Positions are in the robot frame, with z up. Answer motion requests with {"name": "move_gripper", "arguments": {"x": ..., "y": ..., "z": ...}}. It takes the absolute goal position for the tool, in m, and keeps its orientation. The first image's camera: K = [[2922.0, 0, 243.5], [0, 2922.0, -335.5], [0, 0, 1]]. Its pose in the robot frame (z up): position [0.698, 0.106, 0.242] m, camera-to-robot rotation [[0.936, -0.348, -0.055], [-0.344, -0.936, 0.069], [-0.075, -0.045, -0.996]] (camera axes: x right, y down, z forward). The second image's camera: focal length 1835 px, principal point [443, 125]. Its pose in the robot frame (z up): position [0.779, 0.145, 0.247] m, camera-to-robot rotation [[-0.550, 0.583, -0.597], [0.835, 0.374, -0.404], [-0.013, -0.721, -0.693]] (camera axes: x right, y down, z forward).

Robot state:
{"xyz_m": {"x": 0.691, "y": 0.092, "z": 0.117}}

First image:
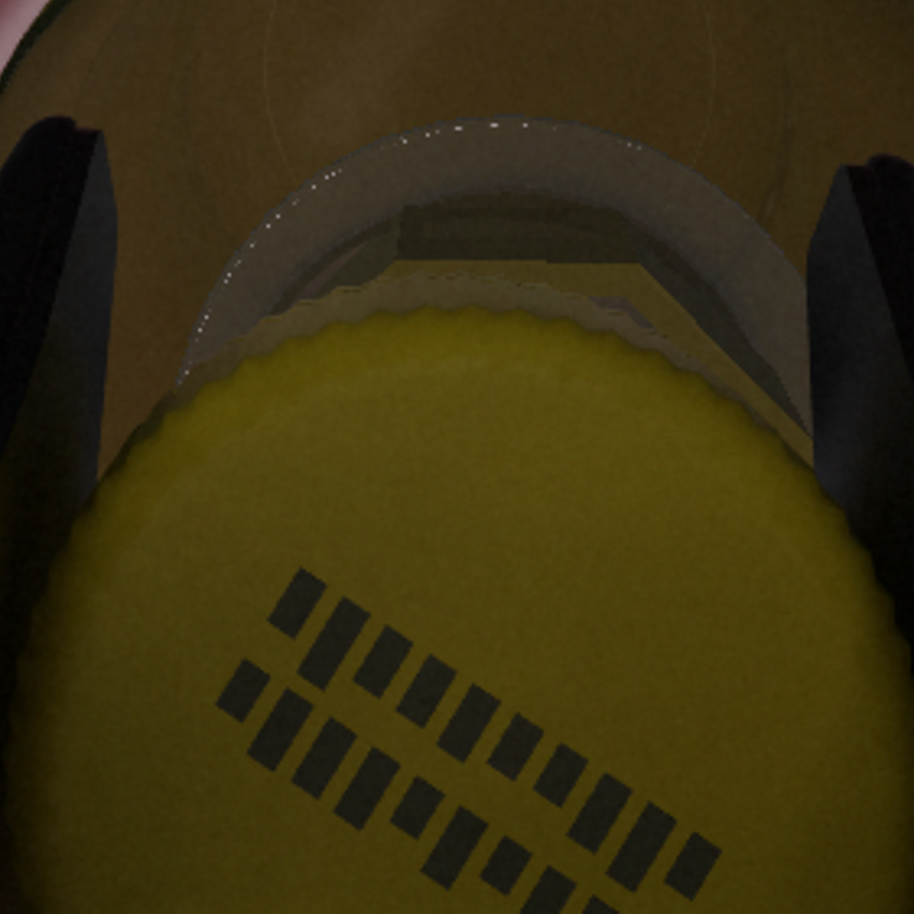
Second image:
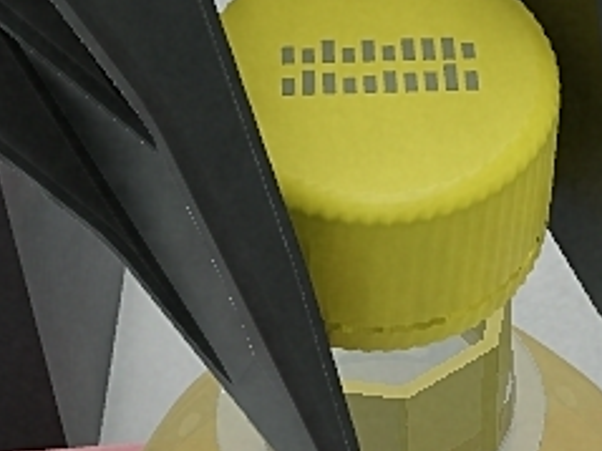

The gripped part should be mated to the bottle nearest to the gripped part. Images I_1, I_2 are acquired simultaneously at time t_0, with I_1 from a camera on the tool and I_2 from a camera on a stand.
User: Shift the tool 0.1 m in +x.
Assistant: {"name": "move_gripper", "arguments": {"x": 0.791, "y": 0.092, "z": 0.117}}
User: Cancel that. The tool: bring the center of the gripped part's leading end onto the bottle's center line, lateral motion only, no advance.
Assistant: {"name": "move_gripper", "arguments": {"x": 0.695, "y": 0.094, "z": 0.117}}
